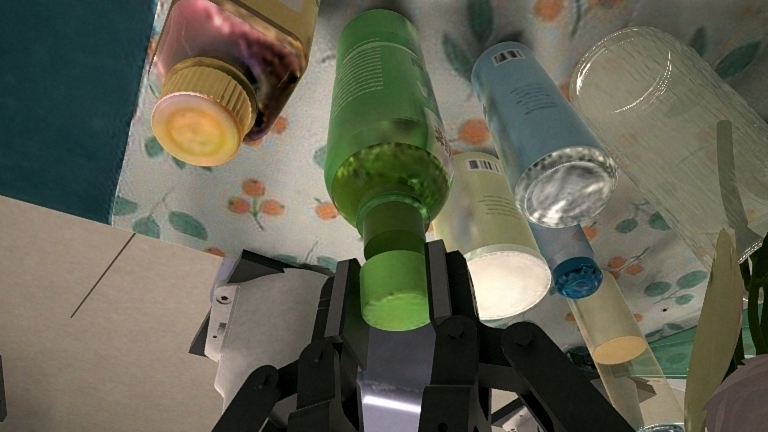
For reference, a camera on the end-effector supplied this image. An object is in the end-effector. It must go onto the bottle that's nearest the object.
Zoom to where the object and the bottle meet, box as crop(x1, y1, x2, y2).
crop(310, 210, 460, 360)
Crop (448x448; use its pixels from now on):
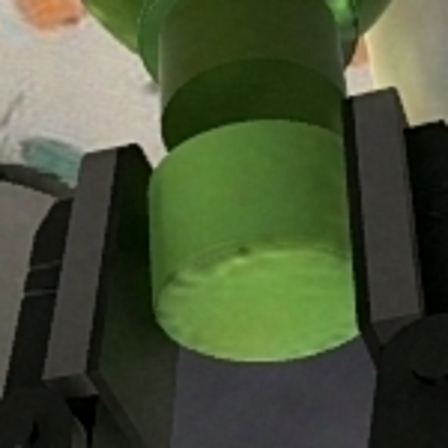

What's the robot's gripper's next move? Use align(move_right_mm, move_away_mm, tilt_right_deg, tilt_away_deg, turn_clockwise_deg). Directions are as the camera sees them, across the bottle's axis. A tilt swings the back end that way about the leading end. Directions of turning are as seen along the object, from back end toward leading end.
align(0.0, 0.1, 0, -6, 0)
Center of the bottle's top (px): x=255, y=127
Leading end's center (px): x=260, y=187
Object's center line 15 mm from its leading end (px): x=269, y=288
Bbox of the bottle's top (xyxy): [161, 59, 350, 189]
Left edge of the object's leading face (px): x=148, y=196
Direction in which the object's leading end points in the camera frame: [-0.05, -0.75, 0.66]
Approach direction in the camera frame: [-0.04, -0.67, 0.74]

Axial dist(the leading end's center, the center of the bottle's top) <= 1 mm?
No
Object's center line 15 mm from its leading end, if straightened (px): x=267, y=281
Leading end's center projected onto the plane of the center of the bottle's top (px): x=255, y=126
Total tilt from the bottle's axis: 6°
